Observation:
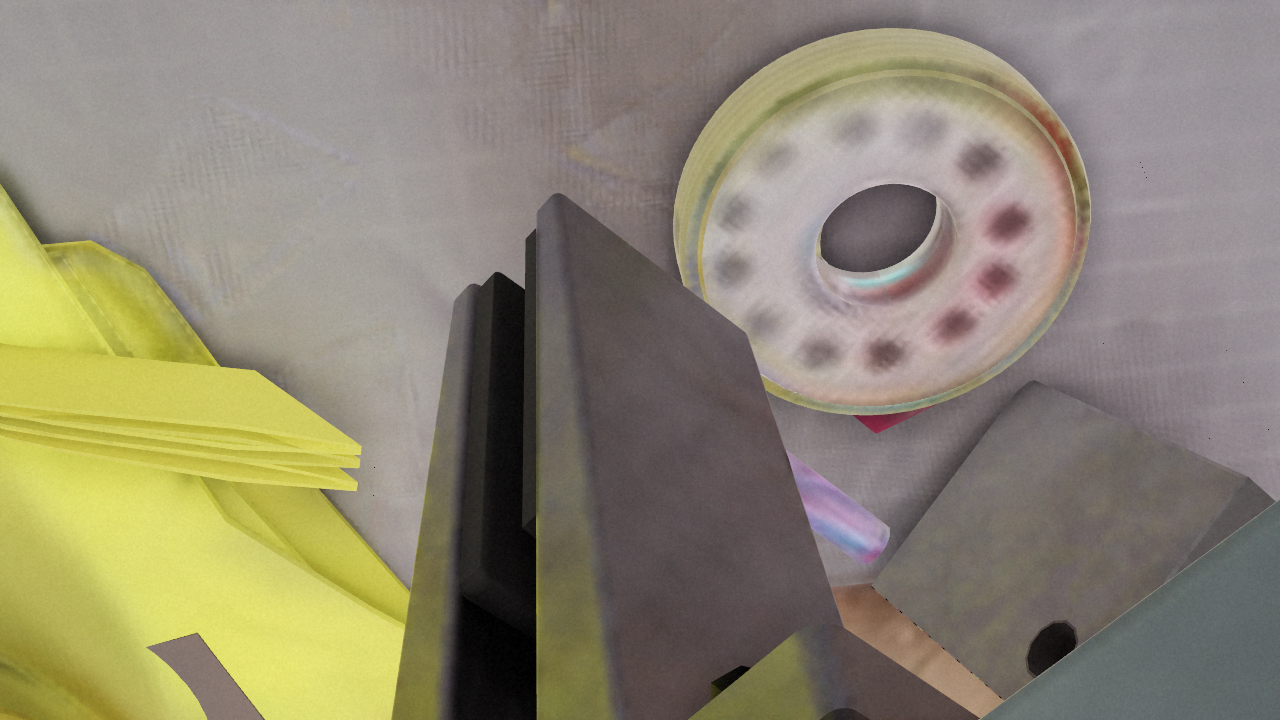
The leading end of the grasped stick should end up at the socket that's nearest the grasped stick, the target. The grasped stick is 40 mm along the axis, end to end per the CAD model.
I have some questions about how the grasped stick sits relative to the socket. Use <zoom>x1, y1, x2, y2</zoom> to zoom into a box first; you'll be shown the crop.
<zoom>720, 240, 1200, 720</zoom>
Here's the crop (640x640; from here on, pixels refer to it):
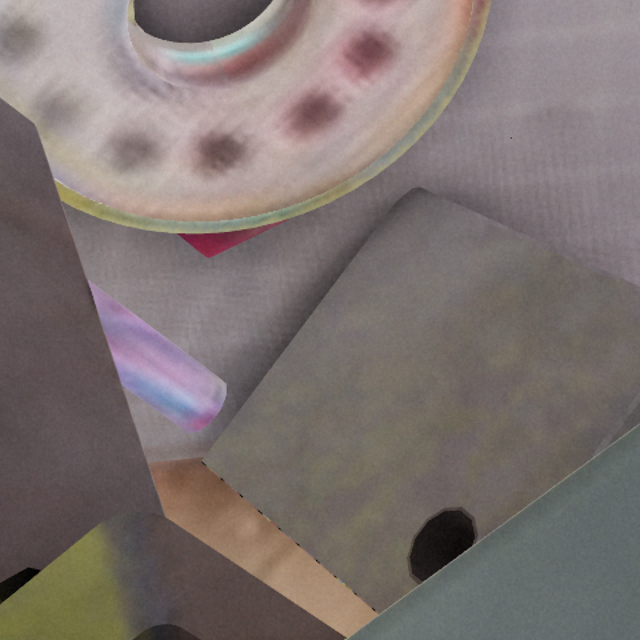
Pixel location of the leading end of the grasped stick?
(204, 406)
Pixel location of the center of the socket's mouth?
(441, 547)
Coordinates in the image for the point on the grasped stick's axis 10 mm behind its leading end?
(130, 351)
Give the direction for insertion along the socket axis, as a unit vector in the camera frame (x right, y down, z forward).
[0.74, 0.55, 0.39]
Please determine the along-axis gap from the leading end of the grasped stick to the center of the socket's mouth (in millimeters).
36.6 mm
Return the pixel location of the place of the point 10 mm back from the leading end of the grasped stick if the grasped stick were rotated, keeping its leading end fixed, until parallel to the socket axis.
(130, 352)
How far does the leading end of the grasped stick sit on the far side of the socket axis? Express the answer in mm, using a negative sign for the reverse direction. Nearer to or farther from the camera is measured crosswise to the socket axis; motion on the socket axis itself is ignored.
-4.2
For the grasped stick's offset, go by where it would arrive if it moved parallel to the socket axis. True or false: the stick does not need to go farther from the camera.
False
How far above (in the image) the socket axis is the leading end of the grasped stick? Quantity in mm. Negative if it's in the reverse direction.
-2.7
